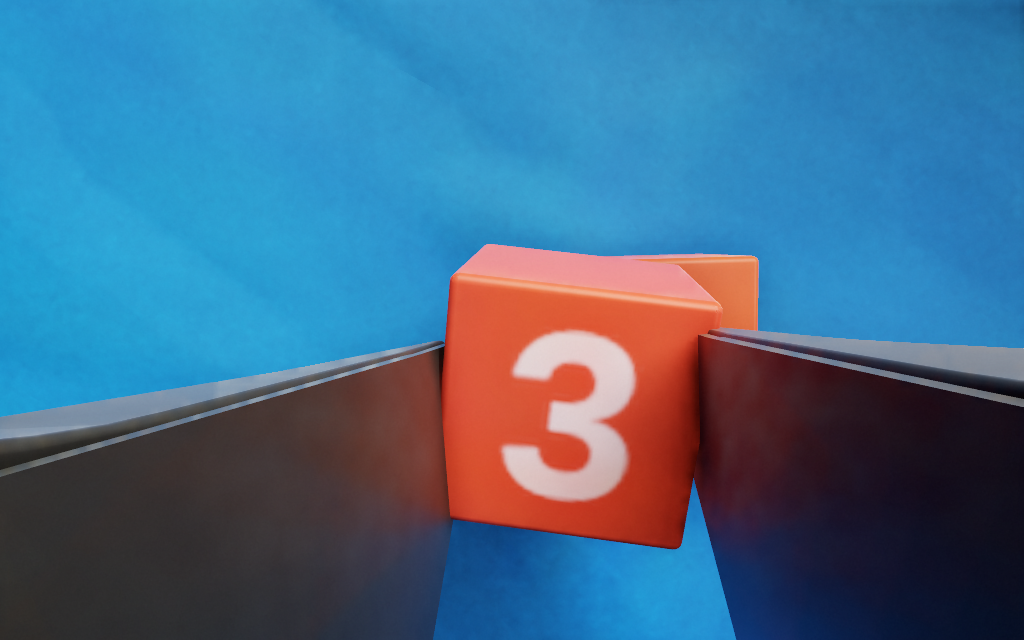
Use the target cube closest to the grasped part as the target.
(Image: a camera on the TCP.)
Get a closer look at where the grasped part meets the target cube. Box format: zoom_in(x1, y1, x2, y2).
zoom_in(260, 0, 890, 630)
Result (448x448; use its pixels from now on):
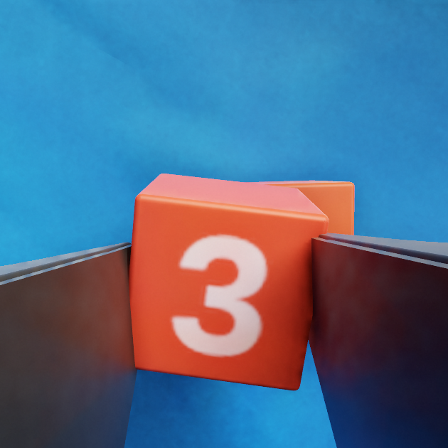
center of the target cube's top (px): (291, 248)
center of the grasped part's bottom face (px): (220, 247)
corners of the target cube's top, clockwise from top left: (225, 185), (356, 181), (354, 309), (227, 314)
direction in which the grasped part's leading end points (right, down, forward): [0.09, -0.22, 0.97]
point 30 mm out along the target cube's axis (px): (339, 275)
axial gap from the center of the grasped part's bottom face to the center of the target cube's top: 5.5 mm
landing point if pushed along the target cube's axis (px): (217, 244)
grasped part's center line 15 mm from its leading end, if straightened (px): (230, 260)
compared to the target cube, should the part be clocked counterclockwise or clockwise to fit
counterclockwise
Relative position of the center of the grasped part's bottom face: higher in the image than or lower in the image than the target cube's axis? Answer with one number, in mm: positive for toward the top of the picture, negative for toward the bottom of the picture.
+1.1
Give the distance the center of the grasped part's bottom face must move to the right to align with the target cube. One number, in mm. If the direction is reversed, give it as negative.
+17.1
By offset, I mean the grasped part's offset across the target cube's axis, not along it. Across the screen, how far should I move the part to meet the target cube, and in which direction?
17.1 mm to the right
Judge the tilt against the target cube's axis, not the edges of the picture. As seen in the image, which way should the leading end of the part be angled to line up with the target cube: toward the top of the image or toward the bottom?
bottom
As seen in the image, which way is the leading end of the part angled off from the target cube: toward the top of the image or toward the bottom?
top
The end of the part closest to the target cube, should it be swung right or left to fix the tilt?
It should be swung left.
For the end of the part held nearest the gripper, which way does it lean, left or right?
left
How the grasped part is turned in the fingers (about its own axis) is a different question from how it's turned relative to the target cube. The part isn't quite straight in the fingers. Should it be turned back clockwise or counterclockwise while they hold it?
It should be turned back counterclockwise, 10 degrees.
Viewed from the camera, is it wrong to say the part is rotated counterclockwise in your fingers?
Yes
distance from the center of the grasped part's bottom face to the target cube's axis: 17.2 mm
